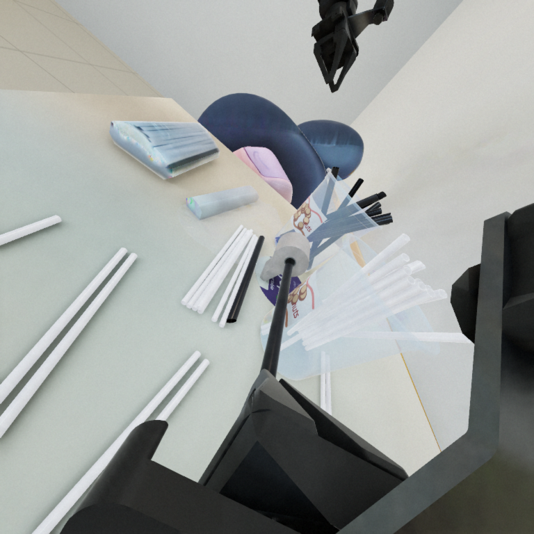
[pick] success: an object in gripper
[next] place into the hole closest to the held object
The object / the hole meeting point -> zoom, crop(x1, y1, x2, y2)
crop(240, 210, 340, 310)
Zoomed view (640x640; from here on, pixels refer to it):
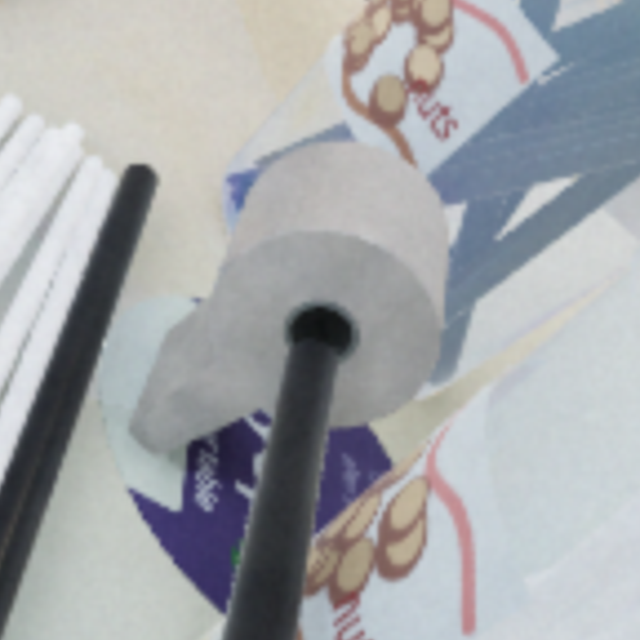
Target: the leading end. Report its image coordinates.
[311, 362]
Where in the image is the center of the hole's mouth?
[321, 333]
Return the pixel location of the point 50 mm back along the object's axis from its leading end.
[288, 480]
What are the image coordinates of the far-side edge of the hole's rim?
[315, 359]
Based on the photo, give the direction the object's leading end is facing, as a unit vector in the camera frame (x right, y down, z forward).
[0.17, -0.43, 0.88]
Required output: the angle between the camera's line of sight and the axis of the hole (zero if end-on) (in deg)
32.2°
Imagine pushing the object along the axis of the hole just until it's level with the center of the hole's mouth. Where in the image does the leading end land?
[318, 332]
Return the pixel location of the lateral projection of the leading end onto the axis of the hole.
[314, 364]
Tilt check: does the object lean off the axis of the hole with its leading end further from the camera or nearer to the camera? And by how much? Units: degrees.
further, 7.4°
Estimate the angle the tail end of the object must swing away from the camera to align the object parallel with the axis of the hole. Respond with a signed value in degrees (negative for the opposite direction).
7.4
